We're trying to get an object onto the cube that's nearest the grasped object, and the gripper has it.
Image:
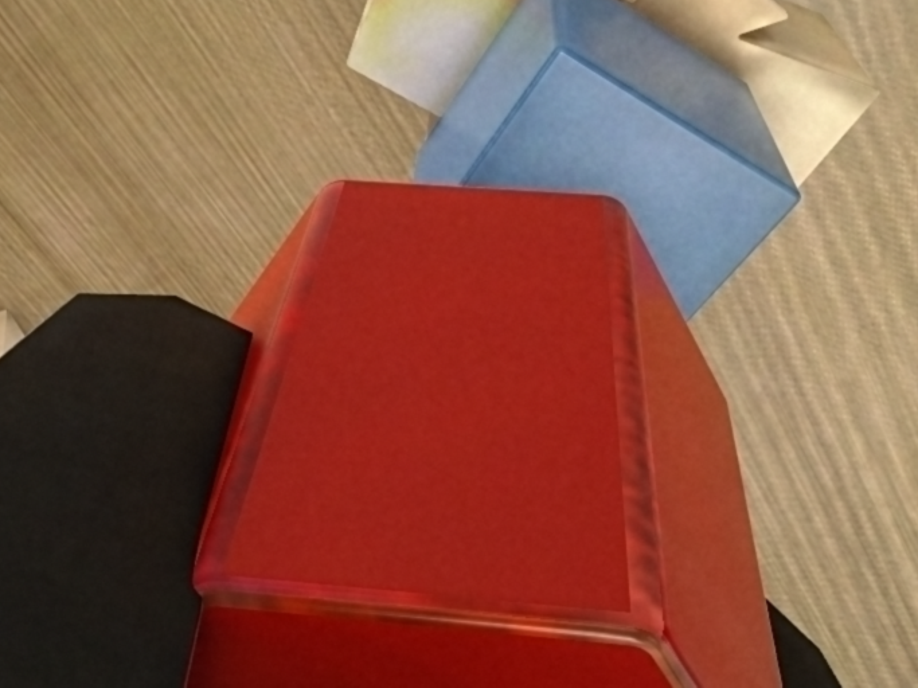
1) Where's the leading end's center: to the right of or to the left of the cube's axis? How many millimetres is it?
Left, 12.7 mm
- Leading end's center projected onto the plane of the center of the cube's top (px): (470, 241)
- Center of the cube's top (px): (592, 237)
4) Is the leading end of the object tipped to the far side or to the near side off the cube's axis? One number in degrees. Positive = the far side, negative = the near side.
-2
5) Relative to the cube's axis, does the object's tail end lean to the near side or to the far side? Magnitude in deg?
Far side, 2 deg
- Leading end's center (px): (462, 378)
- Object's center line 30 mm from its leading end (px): (430, 673)
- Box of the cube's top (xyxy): [393, 41, 808, 399]
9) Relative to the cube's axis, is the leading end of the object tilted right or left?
Right
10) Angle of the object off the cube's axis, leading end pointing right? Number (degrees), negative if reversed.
2
